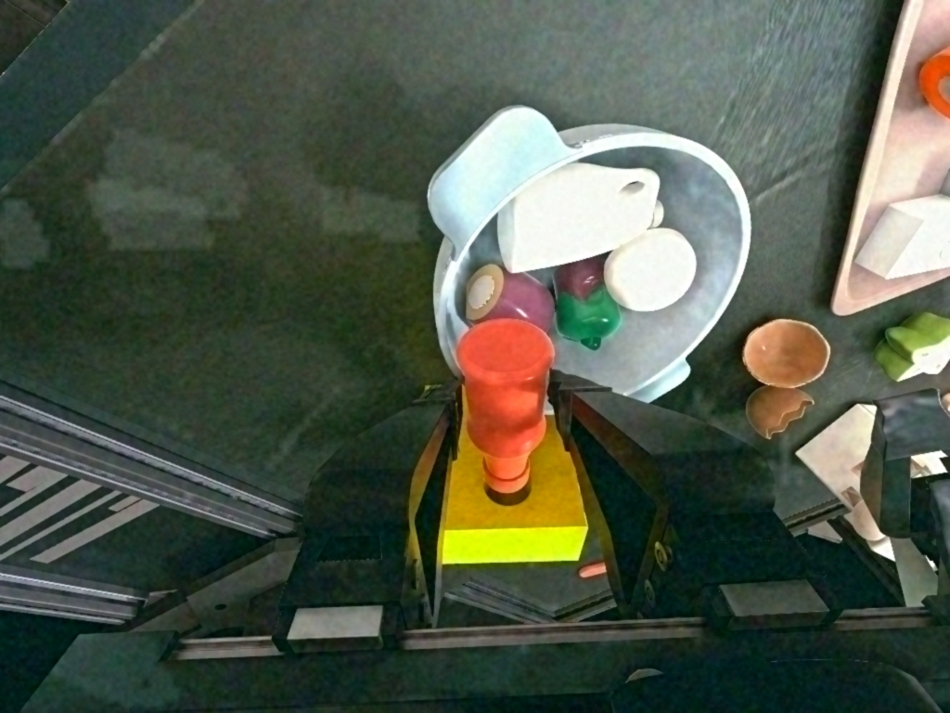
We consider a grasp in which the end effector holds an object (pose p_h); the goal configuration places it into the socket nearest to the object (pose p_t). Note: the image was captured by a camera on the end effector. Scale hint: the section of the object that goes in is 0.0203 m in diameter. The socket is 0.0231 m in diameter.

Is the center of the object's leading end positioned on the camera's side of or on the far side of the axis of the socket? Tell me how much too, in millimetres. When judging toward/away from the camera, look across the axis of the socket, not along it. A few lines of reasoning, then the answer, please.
Leading end at (506, 473), socket at (507, 482)
Gap along the axis ≈ 10.8 mm
Pushed straight in, it lands at (506, 486)
Its miss has a component of 3.7 px towards the camera
Scale that way ≈ 1.95 px/mm
Offset = 3.7 / 1.95 = 1.9 mm
Answer: Camera's side, 1.9 mm
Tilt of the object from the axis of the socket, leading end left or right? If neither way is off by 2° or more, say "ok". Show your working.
Leading end at (506, 473)
50 mm back along its center line: (505, 397)
If it were straight, that would be at (505, 399)
The difference has a component of 0.8 px left
At about 2.75 px/mm, that's 0.8 / 2.75 = 0.3 mm
Its back end leans asin(0.3 / 50) = 0° that way
Answer: ok
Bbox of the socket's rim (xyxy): [482, 461, 532, 505]
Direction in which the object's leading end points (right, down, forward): [0.06, 0.75, 0.66]
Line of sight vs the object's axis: 32°
